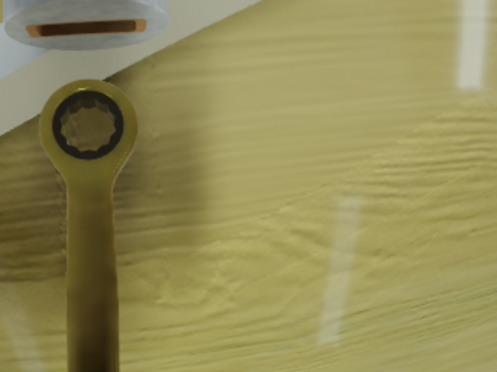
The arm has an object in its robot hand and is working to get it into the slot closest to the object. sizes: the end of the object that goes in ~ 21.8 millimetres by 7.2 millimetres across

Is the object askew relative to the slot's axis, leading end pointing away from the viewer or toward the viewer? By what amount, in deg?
8 degrees away
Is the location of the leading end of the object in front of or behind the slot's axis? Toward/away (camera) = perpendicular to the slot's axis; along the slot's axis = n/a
behind
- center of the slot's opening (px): (86, 28)
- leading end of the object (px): (87, 82)
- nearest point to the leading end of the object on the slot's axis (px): (88, 80)
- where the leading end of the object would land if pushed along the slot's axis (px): (85, 30)
